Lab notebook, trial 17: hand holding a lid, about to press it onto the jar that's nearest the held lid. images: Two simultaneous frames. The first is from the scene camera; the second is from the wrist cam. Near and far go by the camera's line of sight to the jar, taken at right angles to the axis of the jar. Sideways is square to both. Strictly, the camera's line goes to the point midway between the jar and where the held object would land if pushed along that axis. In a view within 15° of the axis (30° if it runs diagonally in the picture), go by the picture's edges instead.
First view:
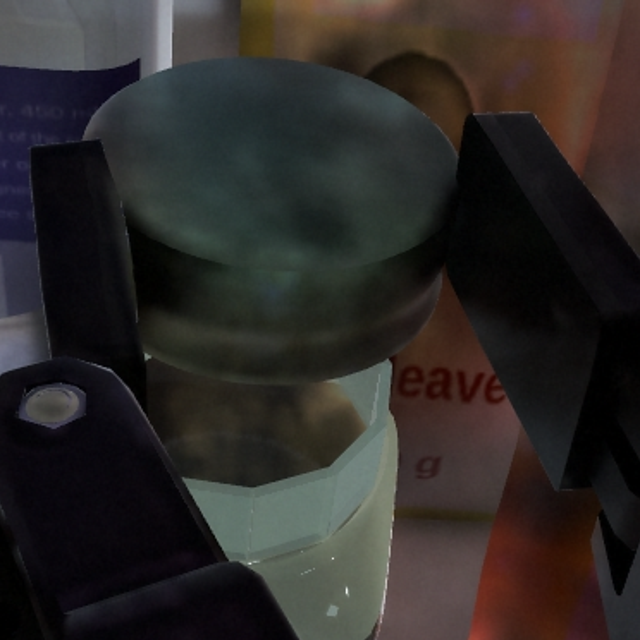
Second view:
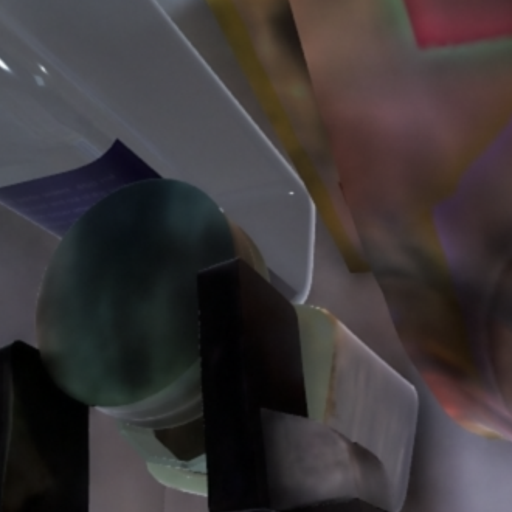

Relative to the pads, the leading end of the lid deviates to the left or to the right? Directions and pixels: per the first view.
left
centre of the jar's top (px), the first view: [234, 371]
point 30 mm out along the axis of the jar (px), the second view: [91, 336]
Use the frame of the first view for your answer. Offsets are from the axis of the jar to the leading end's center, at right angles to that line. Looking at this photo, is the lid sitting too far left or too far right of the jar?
It's sitting too far right.
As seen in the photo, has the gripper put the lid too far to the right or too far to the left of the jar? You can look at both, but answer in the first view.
It has put it too far to the right.
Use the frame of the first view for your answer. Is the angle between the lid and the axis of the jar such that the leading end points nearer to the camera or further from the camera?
nearer
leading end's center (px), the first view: [260, 259]
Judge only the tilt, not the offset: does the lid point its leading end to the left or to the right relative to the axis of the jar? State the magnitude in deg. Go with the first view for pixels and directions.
left, 1 deg
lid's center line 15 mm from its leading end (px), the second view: [125, 289]
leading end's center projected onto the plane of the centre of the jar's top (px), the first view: [255, 321]
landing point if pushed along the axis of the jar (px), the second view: [195, 331]
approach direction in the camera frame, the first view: [-0.07, 0.72, 0.69]
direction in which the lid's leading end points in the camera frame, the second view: [0.49, 0.30, 0.82]
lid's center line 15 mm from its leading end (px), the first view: [271, 154]
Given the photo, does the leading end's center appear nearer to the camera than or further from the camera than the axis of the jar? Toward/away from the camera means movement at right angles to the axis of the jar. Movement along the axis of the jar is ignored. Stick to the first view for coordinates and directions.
further
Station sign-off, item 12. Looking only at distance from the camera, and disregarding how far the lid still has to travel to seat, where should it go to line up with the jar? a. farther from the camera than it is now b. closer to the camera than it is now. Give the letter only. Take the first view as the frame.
b
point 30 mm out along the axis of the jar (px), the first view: [248, 171]
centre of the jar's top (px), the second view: [183, 374]
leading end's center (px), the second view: [168, 317]
